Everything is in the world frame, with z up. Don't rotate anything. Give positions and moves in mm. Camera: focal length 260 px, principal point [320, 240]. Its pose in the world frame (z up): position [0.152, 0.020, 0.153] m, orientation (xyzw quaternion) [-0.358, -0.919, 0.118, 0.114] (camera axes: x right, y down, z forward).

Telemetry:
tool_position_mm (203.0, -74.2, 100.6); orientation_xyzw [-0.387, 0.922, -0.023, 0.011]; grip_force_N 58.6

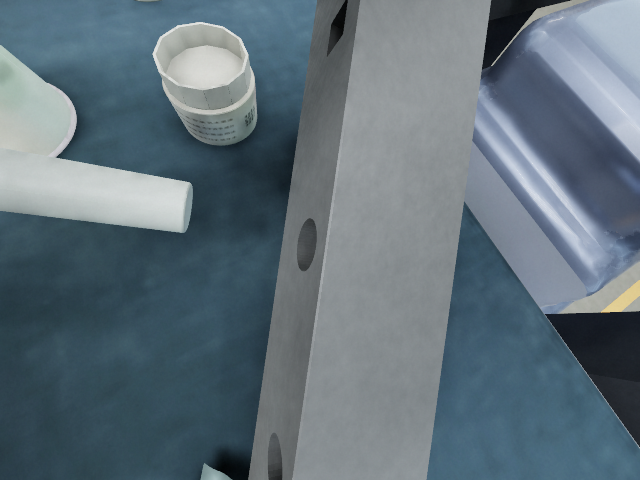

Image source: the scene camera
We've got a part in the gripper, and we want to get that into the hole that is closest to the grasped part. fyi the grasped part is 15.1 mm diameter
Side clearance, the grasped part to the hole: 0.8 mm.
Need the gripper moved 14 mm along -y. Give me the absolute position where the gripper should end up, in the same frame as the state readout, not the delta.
(203.0, -88.2, 100.6)
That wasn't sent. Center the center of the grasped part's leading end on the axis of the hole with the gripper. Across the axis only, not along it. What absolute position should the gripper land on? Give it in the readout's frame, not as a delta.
(207.5, -66.0, 108.5)
